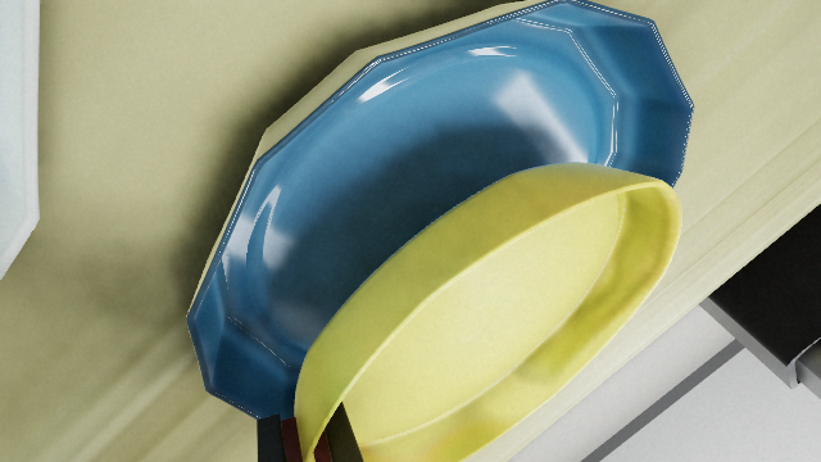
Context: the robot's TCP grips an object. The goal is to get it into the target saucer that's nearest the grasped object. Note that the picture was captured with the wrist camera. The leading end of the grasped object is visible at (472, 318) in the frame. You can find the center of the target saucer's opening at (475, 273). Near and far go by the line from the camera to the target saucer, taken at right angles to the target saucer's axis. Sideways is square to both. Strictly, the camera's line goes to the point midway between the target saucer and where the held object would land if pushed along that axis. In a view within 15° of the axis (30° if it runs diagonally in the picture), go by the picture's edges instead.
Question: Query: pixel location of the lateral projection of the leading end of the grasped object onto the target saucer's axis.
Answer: (489, 292)
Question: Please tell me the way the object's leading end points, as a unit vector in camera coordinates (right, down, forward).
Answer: [-0.52, -0.64, 0.57]
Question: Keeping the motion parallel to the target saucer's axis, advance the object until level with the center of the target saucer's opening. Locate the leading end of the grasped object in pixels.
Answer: (459, 299)
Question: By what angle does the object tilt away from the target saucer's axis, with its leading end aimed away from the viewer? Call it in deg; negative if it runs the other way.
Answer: -4.6
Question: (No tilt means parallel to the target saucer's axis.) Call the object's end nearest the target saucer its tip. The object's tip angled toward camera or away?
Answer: toward
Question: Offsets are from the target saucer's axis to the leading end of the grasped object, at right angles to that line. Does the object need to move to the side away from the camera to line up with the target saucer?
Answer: No
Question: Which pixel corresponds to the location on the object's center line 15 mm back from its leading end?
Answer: (508, 362)
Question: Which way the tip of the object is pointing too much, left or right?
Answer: It points too much to the left.
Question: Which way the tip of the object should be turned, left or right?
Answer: It should be turned to the right.
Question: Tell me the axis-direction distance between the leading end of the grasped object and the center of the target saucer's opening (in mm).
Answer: 6.8 mm
